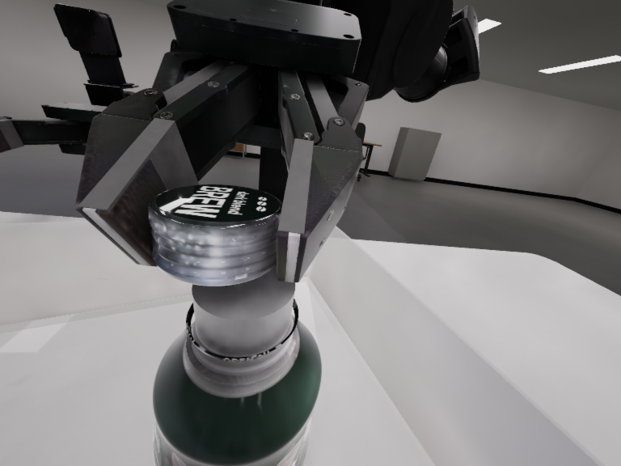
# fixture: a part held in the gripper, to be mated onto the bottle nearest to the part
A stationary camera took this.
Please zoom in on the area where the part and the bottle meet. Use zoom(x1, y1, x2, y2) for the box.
zoom(140, 130, 410, 400)
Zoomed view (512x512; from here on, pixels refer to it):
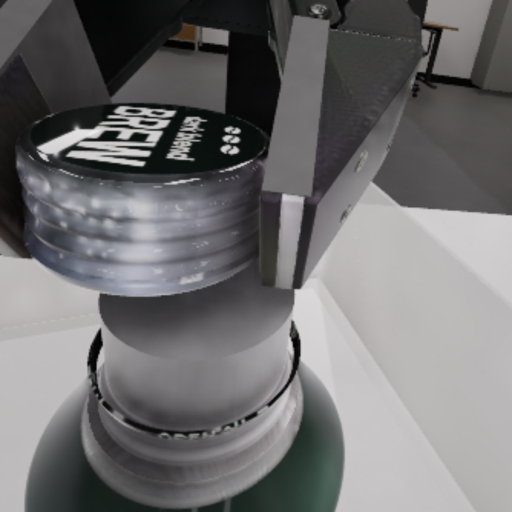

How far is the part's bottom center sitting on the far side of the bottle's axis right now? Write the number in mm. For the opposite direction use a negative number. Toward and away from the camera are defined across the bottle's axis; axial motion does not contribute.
3.8

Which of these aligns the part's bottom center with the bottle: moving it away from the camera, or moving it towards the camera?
towards

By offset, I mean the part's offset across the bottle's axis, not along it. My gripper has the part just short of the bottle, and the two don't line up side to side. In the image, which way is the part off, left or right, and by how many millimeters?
Left, 7.2 mm

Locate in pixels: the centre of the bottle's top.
(202, 287)

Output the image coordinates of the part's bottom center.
(160, 231)

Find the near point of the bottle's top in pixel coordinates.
(207, 360)

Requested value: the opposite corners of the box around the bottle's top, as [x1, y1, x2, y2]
[97, 237, 295, 361]

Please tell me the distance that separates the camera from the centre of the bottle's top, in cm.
8.3 cm

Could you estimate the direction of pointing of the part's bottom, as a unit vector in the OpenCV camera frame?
[-0.14, 0.90, 0.42]

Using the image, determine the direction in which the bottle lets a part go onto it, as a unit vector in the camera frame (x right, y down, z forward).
[-0.15, 0.89, 0.43]

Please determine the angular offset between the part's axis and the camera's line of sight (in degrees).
60

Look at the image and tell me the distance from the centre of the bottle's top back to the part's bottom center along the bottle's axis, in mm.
9.7

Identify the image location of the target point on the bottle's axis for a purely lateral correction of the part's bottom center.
(204, 242)

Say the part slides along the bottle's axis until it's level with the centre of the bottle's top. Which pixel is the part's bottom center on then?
(161, 276)

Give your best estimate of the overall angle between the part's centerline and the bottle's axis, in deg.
1
